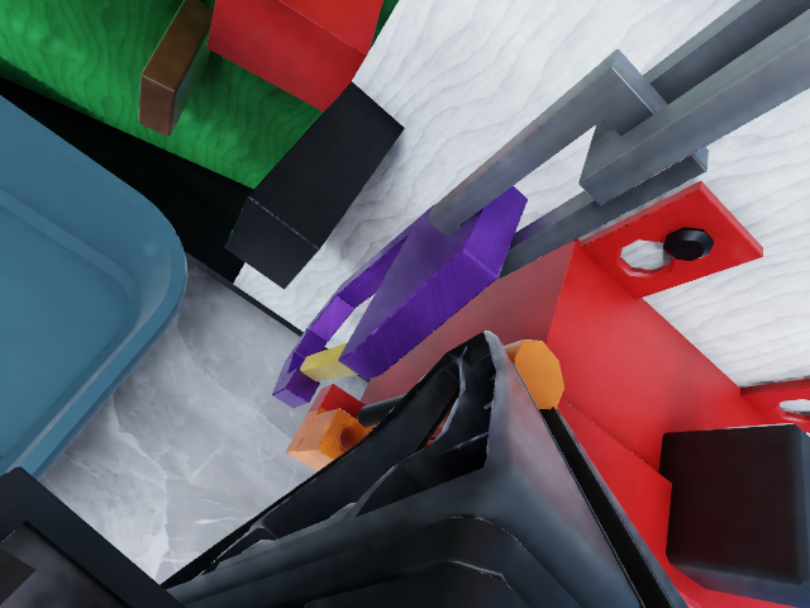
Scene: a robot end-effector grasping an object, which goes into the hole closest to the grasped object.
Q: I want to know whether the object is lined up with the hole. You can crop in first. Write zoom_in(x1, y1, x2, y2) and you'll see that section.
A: zoom_in(300, 360, 430, 490)
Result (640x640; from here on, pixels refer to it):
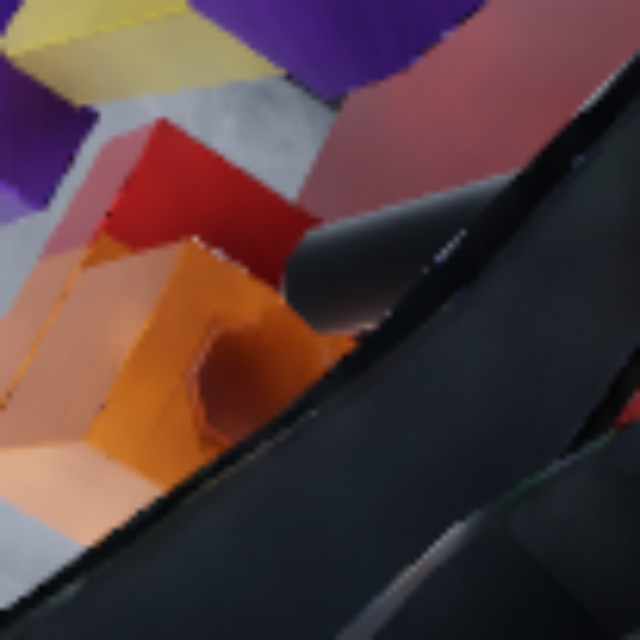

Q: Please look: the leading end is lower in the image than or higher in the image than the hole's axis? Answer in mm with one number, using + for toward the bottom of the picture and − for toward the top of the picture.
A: -5.9

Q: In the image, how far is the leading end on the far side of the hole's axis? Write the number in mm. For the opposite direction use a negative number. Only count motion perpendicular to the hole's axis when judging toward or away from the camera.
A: -0.3

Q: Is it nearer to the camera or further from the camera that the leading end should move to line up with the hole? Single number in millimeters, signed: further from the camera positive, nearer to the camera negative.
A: +0.3

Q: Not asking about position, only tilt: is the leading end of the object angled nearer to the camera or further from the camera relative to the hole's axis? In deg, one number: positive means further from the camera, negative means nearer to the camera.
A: -4.4

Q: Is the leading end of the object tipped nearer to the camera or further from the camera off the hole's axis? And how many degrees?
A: 4.4° nearer

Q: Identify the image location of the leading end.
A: (302, 288)

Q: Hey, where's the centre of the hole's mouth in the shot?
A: (260, 383)

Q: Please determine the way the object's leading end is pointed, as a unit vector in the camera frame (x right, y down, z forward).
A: [-0.57, 0.31, 0.76]

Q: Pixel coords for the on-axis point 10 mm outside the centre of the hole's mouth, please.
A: (319, 373)

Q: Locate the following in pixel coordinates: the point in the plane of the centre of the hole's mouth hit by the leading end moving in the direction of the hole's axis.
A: (243, 302)

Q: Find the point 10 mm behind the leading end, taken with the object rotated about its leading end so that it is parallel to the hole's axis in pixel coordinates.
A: (366, 272)
